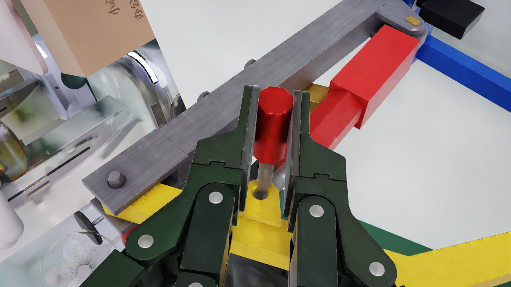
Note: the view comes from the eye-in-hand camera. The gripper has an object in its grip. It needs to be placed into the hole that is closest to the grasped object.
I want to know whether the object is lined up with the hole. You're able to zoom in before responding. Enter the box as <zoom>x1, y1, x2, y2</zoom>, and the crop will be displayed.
<zoom>210, 120, 310, 220</zoom>
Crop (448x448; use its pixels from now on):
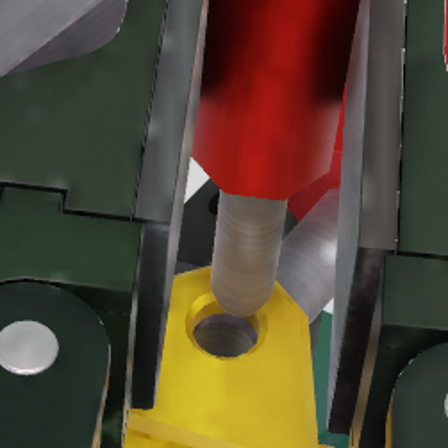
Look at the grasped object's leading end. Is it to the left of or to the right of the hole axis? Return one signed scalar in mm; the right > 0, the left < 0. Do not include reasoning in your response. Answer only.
+1.0
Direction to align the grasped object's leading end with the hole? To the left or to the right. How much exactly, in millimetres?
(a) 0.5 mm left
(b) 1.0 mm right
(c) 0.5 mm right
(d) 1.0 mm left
d
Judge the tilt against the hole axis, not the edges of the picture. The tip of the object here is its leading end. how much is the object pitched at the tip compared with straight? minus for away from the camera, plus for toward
-4°
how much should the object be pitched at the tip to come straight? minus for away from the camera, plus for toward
+4°
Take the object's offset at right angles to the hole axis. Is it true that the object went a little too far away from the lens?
Yes
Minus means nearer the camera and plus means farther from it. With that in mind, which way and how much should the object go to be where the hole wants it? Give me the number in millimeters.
-1.9 mm
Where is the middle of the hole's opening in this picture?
[226, 325]
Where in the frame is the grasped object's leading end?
[240, 296]
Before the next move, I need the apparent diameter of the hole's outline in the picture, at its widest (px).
69 px
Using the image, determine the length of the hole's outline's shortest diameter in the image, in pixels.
57 px
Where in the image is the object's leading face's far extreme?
[243, 272]
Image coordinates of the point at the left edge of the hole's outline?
[192, 321]
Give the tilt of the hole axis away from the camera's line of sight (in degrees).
34°
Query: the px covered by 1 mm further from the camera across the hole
8.8
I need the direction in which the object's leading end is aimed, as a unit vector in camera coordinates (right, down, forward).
[-0.05, 0.58, 0.81]
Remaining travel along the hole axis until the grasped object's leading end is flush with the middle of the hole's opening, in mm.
2.3 mm
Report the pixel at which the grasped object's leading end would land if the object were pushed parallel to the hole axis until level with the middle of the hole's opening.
[238, 310]
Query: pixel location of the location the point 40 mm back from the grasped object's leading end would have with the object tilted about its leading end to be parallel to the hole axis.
[276, 14]
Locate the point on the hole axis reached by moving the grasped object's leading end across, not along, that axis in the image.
[228, 312]
